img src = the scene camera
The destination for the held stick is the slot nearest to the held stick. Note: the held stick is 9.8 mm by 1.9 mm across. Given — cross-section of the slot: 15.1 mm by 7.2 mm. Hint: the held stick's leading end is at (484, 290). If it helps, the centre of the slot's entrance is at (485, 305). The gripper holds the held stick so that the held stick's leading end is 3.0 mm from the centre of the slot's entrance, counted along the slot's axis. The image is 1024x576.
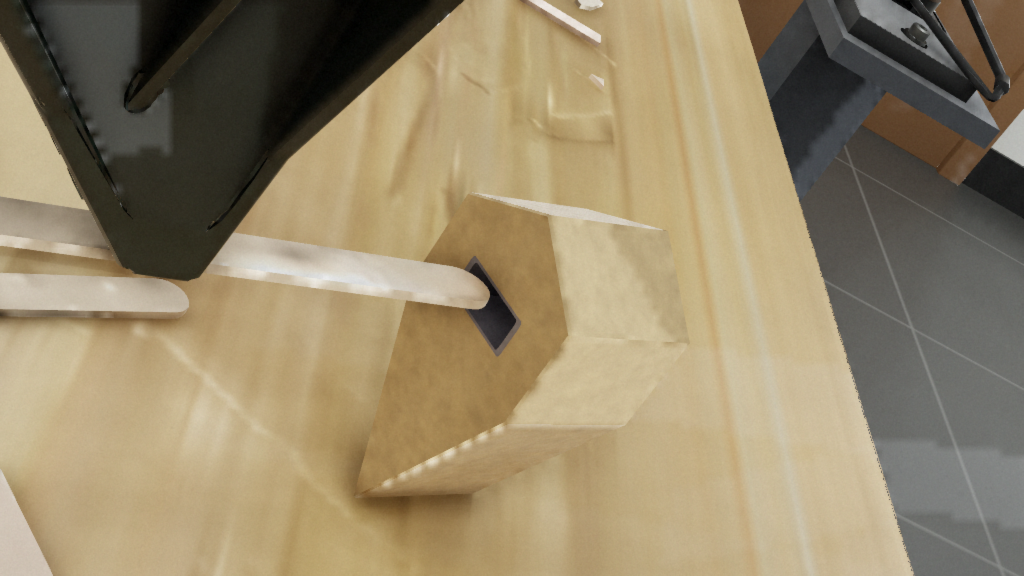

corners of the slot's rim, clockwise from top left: (476, 261), (517, 321), (495, 351), (455, 290)
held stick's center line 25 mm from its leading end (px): (362, 273)
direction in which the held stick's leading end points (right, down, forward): [0.77, 0.12, 0.62]
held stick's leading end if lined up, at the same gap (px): (472, 304)
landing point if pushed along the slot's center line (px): (497, 292)

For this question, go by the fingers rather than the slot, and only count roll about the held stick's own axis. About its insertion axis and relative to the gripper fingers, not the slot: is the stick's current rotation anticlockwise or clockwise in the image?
anticlockwise

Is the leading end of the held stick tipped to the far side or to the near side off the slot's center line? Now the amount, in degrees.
5 deg to the near side

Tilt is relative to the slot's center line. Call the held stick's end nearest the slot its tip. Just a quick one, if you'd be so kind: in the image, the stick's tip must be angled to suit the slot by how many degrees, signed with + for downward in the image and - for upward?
-3°

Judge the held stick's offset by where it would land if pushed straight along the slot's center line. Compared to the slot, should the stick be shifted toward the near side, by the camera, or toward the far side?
Toward the far side, 2.7 mm.

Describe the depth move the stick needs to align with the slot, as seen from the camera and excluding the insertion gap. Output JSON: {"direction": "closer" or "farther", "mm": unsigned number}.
{"direction": "farther", "mm": 2.7}

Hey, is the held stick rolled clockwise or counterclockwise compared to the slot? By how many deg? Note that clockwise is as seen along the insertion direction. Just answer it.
5 deg counterclockwise

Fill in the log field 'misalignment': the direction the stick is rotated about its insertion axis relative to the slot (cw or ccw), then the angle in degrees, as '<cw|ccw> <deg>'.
ccw 5
